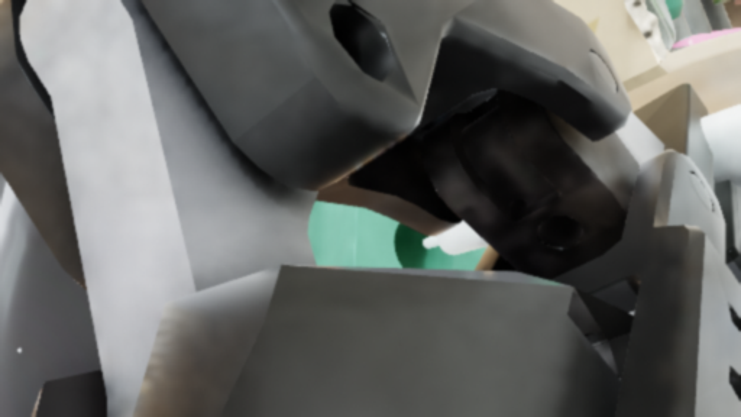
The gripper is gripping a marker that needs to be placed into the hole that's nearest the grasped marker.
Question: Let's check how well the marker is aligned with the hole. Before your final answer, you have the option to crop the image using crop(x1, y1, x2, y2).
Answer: crop(310, 200, 470, 360)
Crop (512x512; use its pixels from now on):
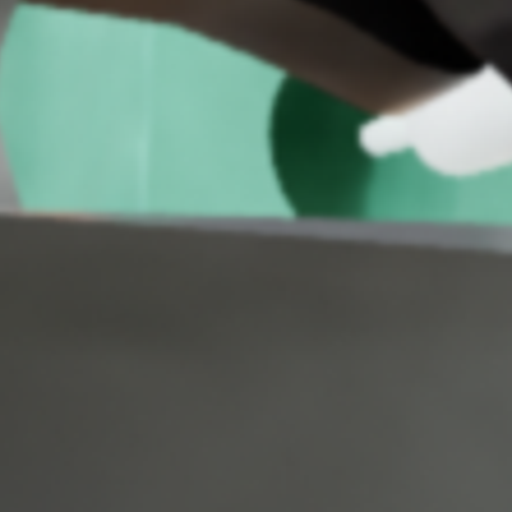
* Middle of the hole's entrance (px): [366, 152]
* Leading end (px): [367, 141]
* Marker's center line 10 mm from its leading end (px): [451, 115]
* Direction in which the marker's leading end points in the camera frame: [-0.51, 0.21, 0.83]
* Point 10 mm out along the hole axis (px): [448, 116]

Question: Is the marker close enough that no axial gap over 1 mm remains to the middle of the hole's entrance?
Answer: No
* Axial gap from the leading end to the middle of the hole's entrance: 5 mm
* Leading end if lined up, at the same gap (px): [410, 133]
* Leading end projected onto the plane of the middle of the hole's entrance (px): [324, 160]

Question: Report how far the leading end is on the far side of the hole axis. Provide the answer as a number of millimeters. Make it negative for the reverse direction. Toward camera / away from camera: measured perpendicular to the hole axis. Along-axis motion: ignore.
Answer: -4

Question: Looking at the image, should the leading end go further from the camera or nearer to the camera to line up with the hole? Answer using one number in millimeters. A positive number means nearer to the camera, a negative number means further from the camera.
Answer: -4

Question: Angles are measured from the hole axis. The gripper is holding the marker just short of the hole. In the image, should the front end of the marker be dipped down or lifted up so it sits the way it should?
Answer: down

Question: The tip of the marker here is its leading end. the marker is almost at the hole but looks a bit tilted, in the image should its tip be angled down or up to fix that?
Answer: its tip should be angled down.
